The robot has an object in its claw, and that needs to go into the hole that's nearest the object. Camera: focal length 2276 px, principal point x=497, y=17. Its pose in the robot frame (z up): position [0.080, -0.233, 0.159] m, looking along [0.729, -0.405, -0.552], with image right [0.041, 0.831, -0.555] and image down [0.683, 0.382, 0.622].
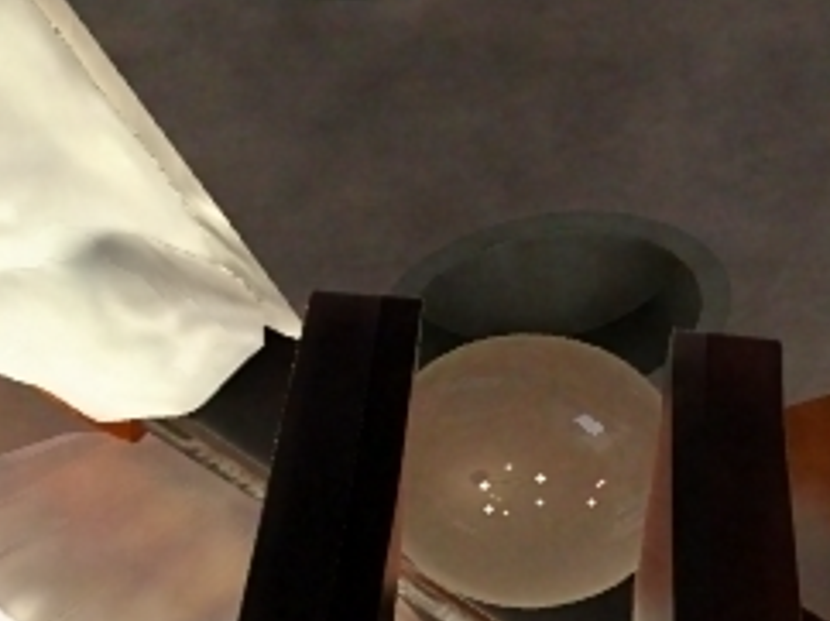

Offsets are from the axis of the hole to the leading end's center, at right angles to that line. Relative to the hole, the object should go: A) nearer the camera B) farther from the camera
B

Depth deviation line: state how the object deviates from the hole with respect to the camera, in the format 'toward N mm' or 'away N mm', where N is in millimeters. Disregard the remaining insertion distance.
toward 9.0 mm
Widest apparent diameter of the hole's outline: 303 px
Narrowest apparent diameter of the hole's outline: 172 px
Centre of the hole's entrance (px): x=552, y=323
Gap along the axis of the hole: 14.2 mm

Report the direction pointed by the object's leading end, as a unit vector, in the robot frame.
[0.28, -0.50, -0.82]
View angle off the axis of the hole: 55 deg

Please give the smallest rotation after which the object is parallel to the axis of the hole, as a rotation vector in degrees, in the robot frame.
[-9, 12, -10]
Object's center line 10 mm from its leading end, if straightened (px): x=551, y=565

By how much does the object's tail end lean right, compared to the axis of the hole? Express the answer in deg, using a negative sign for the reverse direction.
-7

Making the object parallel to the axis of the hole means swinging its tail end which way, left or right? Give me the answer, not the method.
Right

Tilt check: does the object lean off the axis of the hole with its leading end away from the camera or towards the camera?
Away

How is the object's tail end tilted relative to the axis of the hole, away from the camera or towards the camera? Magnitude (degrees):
17 deg towards
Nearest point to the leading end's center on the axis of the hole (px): x=580, y=494
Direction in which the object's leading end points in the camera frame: [0.05, -0.51, 0.86]

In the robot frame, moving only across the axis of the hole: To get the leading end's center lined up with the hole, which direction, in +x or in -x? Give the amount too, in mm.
8.8 mm +x
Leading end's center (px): x=531, y=428
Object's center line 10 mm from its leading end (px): x=525, y=537
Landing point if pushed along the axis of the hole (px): x=505, y=253
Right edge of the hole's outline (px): x=702, y=299
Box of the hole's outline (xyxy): [402, 230, 701, 407]
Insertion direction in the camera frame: [-0.12, -0.72, 0.68]
